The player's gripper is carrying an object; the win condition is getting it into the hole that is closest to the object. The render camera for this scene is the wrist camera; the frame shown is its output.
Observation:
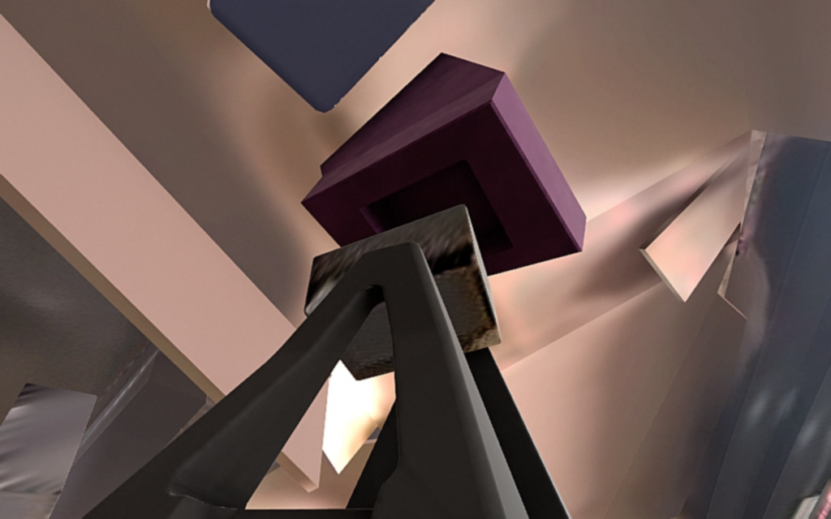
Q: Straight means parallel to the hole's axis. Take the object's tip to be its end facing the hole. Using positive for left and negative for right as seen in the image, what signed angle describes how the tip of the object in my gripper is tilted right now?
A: 18°

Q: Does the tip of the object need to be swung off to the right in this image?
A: Yes.

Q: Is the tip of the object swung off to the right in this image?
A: No.

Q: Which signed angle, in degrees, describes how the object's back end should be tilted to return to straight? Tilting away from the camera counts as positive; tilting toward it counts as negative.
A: +9°

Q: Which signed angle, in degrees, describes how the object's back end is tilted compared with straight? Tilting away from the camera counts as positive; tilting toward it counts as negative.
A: -9°

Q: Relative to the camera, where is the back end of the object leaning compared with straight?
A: Toward the camera

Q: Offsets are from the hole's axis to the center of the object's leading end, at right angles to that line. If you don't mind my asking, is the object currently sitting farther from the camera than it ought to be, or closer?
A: closer

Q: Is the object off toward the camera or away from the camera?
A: toward the camera

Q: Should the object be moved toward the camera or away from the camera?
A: away from the camera

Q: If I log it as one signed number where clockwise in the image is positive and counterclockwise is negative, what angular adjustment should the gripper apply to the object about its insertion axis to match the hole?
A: -14°

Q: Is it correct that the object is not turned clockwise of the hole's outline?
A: No

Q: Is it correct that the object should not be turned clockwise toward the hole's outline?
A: Yes
